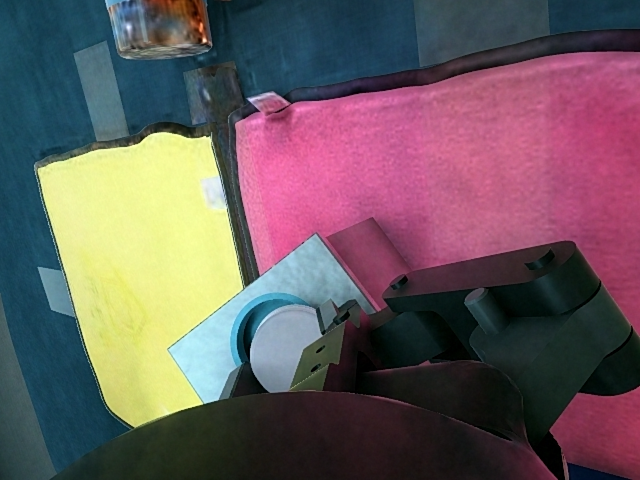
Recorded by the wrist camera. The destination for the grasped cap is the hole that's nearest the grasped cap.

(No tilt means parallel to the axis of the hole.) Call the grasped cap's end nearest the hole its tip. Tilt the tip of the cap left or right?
Right
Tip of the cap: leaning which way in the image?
Left
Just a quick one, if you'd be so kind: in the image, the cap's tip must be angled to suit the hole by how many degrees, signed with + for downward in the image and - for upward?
+4.9°
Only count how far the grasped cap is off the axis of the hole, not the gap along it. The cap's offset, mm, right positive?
8.6 mm
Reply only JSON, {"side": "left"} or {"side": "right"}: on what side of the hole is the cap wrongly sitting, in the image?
{"side": "right"}
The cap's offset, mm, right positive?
8.6 mm
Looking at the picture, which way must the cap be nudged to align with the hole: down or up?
Up
